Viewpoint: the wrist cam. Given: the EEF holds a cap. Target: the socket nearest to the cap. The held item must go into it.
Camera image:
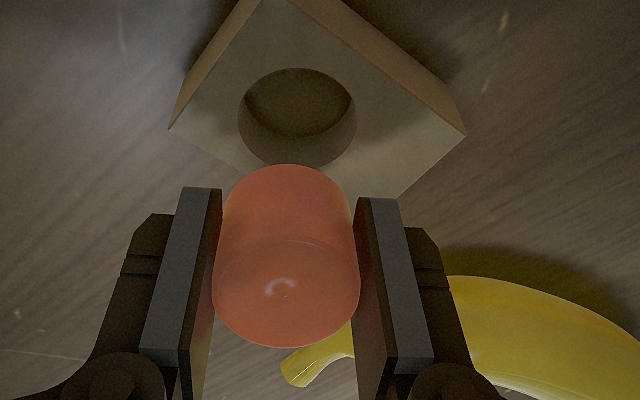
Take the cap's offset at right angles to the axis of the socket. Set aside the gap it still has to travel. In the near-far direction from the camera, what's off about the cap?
It's too far from the camera.
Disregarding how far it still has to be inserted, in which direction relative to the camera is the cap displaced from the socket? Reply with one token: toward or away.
away
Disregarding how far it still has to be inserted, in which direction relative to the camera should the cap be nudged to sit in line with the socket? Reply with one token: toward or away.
toward
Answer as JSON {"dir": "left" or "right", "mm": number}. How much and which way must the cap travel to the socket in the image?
{"dir": "right", "mm": 1.9}
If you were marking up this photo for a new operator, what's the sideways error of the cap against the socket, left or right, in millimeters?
Left, 1.9 mm
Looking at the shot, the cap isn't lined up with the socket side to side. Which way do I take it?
Right
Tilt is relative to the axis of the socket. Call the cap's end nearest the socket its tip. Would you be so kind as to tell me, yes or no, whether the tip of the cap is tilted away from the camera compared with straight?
Yes
